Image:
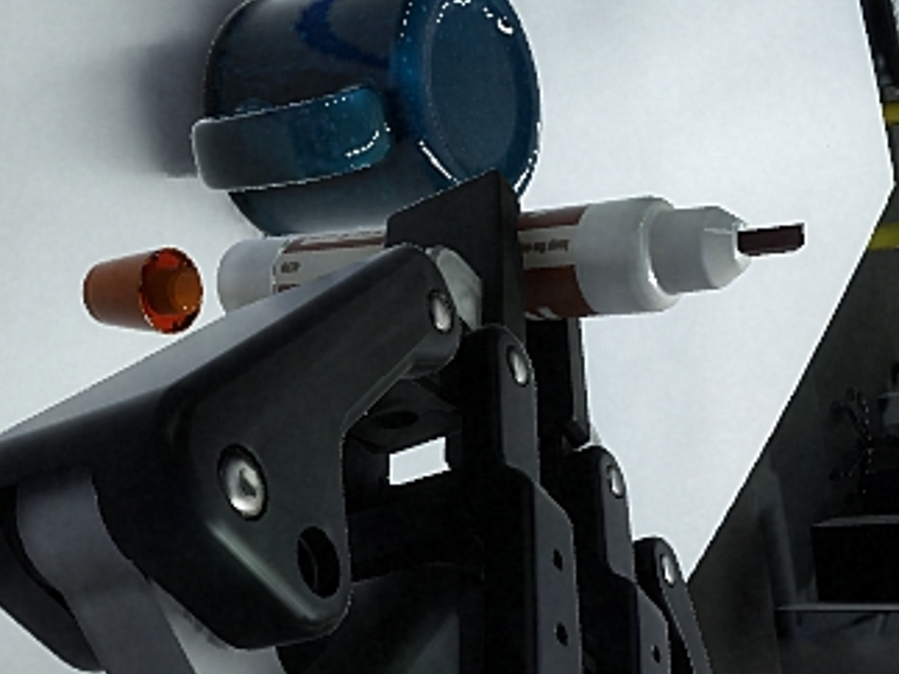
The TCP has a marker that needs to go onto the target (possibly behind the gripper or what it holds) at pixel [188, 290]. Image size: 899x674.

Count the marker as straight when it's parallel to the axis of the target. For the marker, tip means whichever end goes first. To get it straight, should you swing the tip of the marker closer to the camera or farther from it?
closer
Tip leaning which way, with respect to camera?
Away from the camera.
